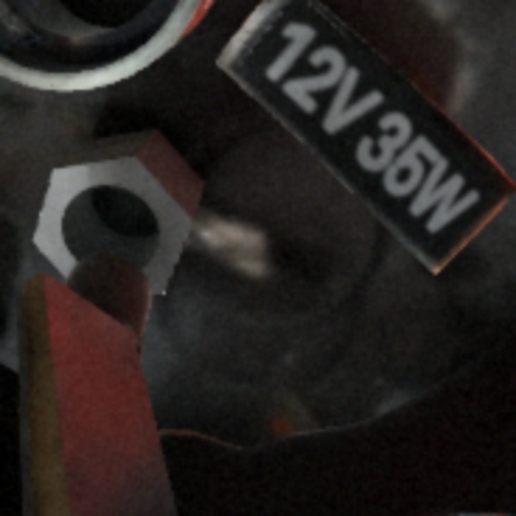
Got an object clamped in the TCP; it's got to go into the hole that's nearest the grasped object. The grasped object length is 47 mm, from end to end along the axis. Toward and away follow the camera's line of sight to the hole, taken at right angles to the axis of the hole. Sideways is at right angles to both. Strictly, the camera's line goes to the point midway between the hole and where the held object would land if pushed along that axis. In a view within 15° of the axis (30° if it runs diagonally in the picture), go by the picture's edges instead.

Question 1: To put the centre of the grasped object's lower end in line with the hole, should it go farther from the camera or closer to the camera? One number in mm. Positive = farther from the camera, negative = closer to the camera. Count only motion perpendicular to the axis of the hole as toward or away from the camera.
-6.9

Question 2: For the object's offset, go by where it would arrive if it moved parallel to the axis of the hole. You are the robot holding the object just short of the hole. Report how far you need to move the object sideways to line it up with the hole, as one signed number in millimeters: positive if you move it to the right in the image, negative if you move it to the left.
-7.0 mm

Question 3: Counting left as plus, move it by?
7.0 mm
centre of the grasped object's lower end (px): x=109, y=291
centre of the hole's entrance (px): x=109, y=232
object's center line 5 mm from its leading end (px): x=104, y=302
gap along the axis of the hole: 12.7 mm
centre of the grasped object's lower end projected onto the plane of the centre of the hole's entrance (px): x=121, y=269
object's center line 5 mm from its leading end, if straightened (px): x=103, y=300
